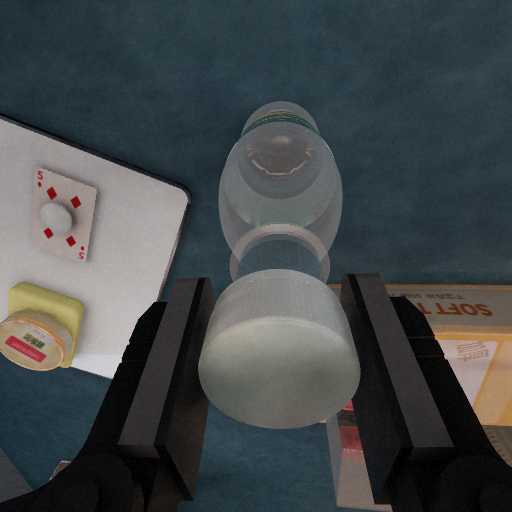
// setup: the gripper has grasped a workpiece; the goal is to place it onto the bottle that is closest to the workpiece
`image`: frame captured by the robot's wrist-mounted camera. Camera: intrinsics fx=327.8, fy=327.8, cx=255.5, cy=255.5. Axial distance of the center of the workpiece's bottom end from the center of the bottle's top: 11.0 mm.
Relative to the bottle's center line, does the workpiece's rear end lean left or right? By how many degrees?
1 degree right
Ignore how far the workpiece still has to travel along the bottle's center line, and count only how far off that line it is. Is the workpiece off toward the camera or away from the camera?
toward the camera
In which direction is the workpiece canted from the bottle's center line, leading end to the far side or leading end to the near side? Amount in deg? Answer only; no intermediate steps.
0 degrees
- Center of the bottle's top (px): (279,303)
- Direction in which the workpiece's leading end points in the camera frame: [0.05, -0.50, 0.87]
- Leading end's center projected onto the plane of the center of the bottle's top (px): (277,294)
